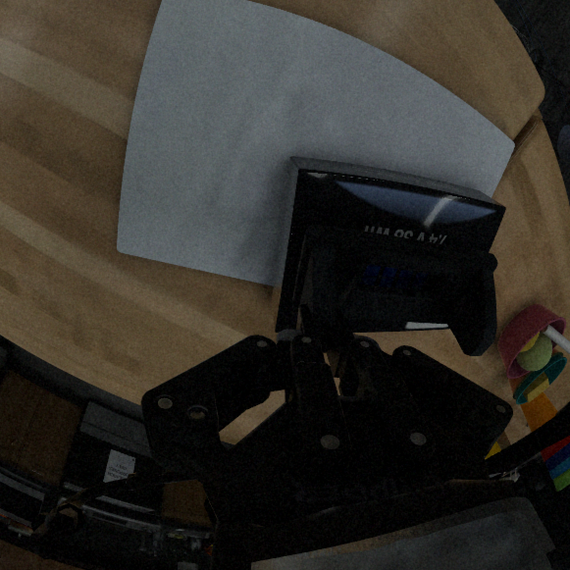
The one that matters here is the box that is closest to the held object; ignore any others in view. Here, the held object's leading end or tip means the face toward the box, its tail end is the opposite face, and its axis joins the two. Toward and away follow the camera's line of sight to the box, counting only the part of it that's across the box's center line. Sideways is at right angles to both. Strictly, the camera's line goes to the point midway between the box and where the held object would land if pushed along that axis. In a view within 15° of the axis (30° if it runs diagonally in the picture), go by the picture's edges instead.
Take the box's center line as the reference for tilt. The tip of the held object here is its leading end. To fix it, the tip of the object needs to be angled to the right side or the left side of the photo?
It needs to be angled to the left side.

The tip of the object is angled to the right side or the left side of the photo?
It is angled to the right side.

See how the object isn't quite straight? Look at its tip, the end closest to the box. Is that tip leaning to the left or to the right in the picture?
Right

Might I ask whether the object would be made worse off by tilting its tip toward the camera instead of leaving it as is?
Yes

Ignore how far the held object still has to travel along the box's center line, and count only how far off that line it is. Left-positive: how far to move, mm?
-4.4 mm

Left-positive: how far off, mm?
4.4 mm

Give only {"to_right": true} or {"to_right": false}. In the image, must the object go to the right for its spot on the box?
{"to_right": true}

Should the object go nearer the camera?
No
